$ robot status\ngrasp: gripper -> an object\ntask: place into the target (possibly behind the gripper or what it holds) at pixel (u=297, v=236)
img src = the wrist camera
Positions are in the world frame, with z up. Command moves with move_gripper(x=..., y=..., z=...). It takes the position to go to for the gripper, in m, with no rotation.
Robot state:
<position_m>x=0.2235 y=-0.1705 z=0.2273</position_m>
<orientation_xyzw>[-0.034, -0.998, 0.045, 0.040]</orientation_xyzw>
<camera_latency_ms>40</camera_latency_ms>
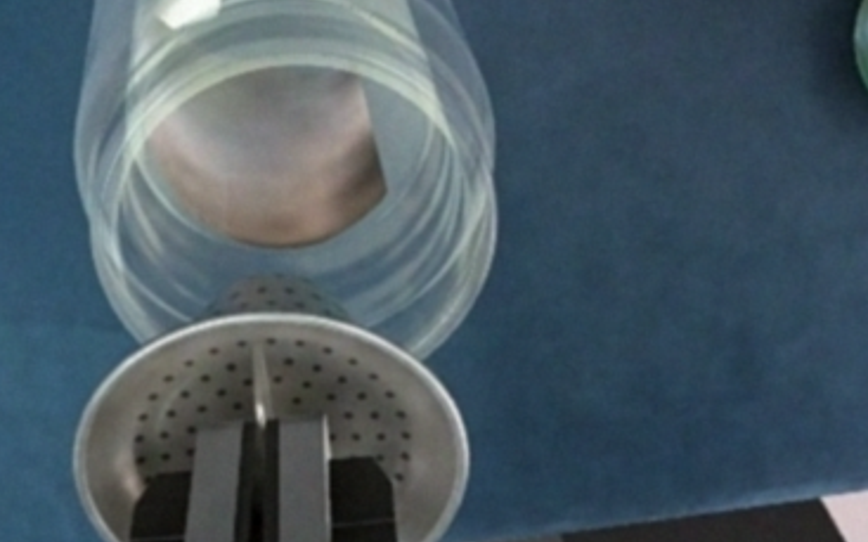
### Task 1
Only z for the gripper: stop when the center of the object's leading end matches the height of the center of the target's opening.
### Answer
move_gripper(x=0.2235, y=-0.1705, z=0.2156)
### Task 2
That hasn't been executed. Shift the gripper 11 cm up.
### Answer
move_gripper(x=0.2235, y=-0.1705, z=0.3373)
